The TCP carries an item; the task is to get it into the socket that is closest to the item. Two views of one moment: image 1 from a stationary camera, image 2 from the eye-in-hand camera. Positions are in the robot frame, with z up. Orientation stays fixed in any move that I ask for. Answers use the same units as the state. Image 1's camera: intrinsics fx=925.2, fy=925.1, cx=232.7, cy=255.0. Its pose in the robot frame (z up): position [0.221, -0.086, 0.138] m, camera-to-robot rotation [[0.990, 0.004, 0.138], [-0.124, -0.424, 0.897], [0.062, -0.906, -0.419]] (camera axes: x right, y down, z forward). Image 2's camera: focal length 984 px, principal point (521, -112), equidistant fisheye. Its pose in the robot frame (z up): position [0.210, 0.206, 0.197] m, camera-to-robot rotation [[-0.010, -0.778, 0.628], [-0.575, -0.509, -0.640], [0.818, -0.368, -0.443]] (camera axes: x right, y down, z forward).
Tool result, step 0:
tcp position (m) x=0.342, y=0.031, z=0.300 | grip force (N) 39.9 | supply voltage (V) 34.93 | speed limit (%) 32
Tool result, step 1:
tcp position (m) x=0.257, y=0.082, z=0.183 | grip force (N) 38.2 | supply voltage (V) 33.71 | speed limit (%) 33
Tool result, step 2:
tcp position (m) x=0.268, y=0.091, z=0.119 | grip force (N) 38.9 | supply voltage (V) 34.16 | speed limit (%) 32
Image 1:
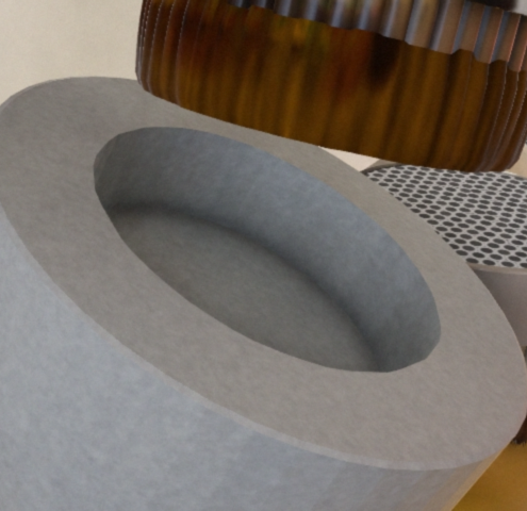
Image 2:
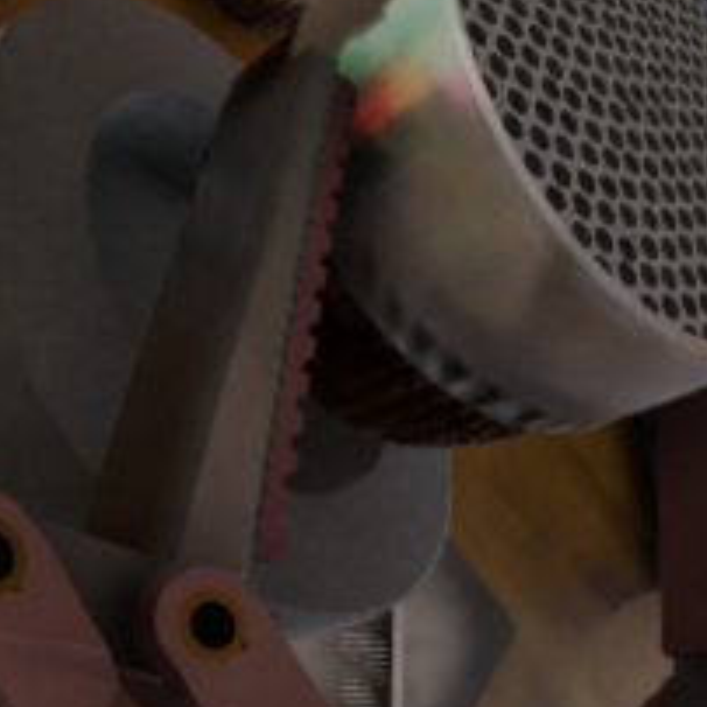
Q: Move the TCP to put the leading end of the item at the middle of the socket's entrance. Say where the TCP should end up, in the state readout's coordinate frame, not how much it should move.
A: x=0.262, y=0.097, z=0.092
